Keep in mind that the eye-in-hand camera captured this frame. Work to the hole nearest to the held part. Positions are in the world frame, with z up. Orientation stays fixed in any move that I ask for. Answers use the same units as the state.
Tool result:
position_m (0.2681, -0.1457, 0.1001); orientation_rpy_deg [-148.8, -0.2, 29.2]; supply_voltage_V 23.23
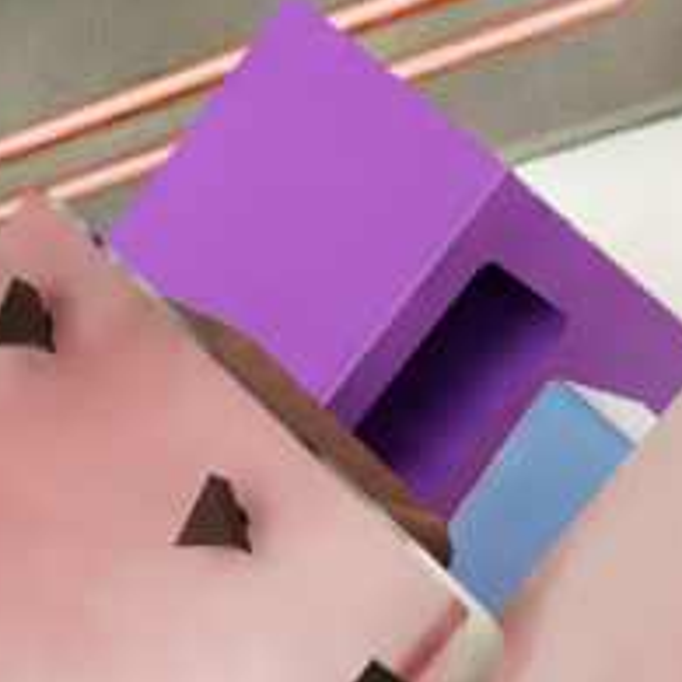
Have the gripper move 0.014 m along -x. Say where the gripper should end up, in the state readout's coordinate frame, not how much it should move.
(0.2541, -0.1457, 0.1001)
